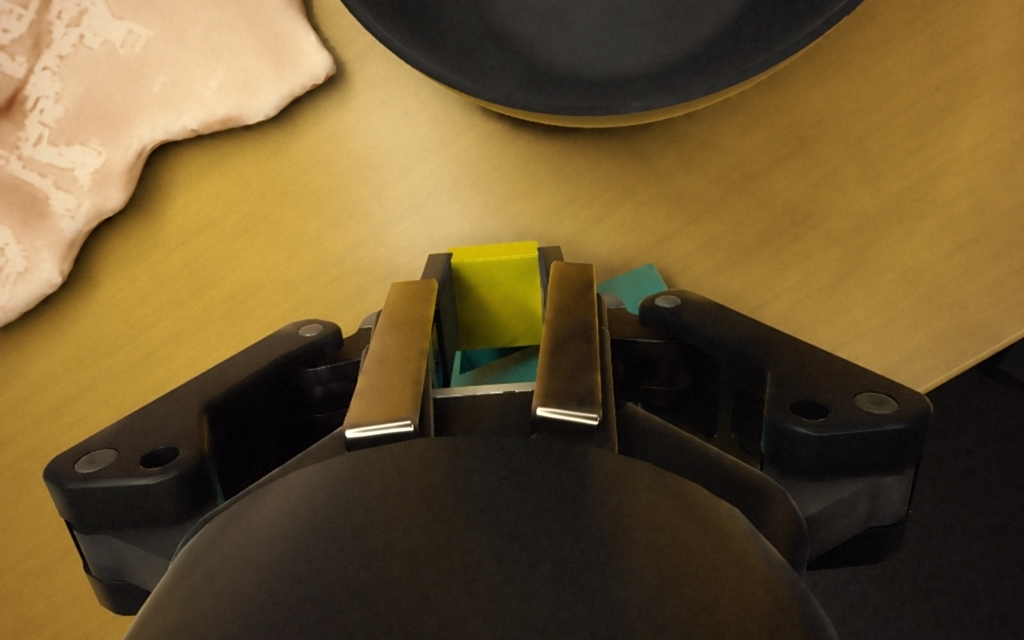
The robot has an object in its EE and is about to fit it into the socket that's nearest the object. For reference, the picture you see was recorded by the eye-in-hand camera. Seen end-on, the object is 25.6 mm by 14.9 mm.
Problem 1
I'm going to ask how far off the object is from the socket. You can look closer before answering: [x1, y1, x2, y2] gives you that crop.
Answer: [330, 190, 580, 440]
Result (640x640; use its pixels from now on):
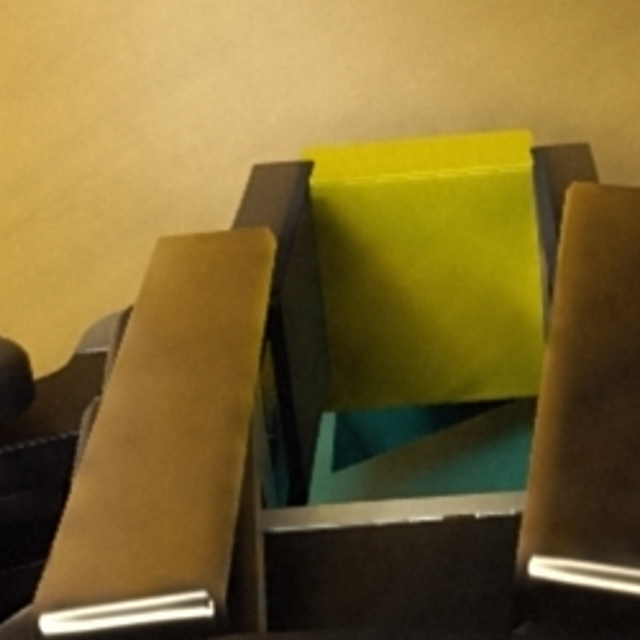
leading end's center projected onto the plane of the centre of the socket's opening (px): (463, 432)
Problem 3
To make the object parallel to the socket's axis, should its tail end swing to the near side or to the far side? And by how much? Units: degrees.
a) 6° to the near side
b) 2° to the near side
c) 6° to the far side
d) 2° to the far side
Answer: b
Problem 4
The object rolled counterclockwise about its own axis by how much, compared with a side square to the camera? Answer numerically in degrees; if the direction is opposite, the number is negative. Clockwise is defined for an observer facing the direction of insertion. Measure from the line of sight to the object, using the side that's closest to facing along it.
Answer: -2
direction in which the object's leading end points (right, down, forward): [0.08, 0.93, 0.35]
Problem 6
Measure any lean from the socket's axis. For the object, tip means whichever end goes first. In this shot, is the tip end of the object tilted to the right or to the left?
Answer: It's tilted to the left.
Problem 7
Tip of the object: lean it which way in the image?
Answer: Right
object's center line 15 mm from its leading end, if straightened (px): (379, 269)
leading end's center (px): (436, 380)
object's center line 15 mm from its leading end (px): (424, 252)
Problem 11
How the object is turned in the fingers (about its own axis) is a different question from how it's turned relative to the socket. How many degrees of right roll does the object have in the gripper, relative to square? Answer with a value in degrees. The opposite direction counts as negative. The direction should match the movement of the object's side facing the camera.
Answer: 1
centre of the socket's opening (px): (440, 393)
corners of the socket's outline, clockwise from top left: (336, 401), (543, 316), (554, 384), (330, 474)
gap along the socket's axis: 7.4 mm
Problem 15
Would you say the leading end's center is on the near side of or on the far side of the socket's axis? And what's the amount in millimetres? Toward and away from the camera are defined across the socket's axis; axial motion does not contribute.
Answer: near side, 11.6 mm
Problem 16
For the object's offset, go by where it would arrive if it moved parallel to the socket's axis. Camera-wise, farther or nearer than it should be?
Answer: Nearer
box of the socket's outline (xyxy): [330, 316, 554, 474]
